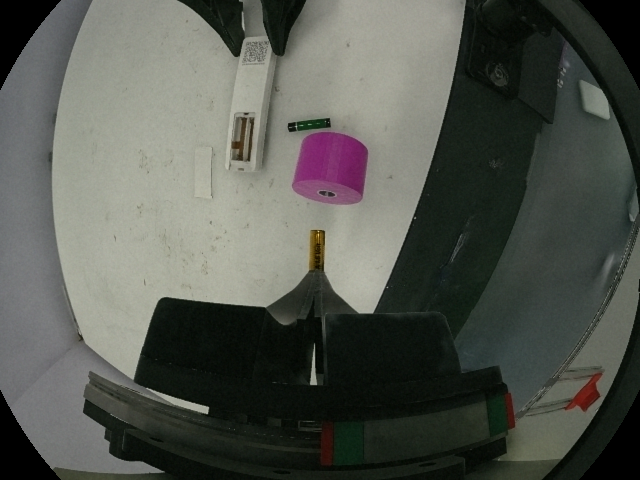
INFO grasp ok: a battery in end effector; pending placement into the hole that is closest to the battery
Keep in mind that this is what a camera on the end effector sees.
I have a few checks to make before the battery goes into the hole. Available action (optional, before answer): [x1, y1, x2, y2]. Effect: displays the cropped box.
[250, 170, 380, 300]
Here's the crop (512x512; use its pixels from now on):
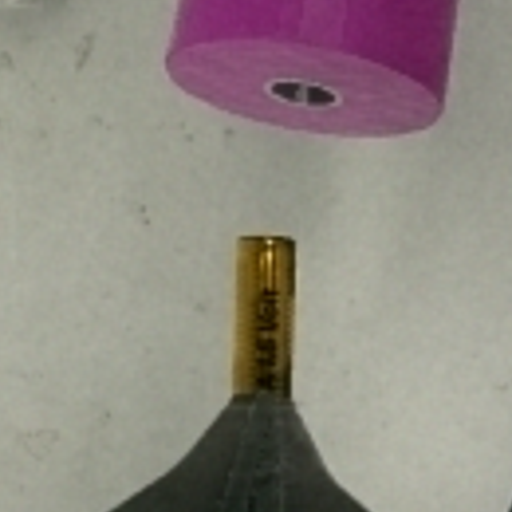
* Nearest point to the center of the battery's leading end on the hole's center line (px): (276, 247)
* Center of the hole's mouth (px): (303, 94)
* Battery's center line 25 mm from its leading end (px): (261, 386)
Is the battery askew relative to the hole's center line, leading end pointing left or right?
Left
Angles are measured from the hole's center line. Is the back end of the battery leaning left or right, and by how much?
Right, 8°
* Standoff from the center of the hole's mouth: 29 mm
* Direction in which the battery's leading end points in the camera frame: [0.03, -1.00, 0.05]
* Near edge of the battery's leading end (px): (267, 235)
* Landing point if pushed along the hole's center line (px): (295, 76)
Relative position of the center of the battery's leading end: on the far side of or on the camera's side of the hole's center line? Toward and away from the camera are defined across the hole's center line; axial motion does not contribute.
Camera's side
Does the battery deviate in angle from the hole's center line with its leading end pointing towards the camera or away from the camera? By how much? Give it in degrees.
Towards, 4°
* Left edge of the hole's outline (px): (269, 88)
